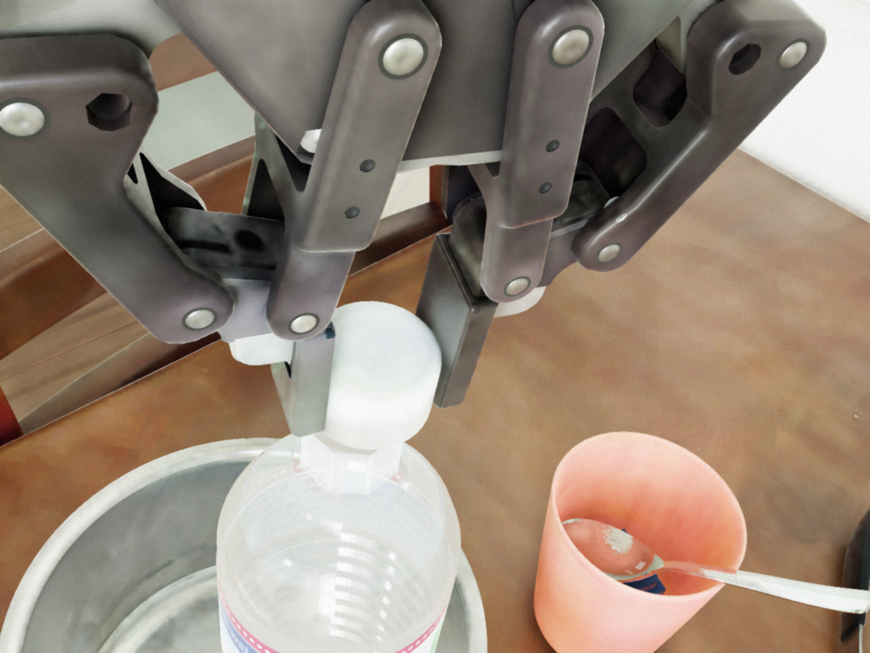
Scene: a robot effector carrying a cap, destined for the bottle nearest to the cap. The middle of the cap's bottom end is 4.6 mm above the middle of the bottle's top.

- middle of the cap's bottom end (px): (367, 394)
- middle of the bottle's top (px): (353, 419)
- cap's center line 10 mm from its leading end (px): (372, 368)
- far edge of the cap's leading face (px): (373, 343)
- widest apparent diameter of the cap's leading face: 131 px
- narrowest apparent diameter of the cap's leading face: 106 px
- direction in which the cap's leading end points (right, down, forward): [-0.17, 0.63, 0.75]
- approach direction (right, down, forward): [-0.14, 0.72, 0.68]
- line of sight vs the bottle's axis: 40°
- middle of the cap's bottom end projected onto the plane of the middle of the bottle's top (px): (365, 407)
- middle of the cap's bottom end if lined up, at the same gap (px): (355, 405)
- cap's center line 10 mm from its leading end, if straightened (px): (370, 364)

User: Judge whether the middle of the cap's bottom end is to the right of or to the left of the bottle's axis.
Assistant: right

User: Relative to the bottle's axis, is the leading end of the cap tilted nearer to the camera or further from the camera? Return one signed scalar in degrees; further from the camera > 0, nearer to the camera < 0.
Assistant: 6

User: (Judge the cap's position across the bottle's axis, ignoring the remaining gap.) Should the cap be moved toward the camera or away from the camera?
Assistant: toward the camera

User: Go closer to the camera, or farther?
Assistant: Closer.

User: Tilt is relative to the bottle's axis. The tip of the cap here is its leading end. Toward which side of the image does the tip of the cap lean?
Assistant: Left

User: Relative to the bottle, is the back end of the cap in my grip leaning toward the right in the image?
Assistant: Yes
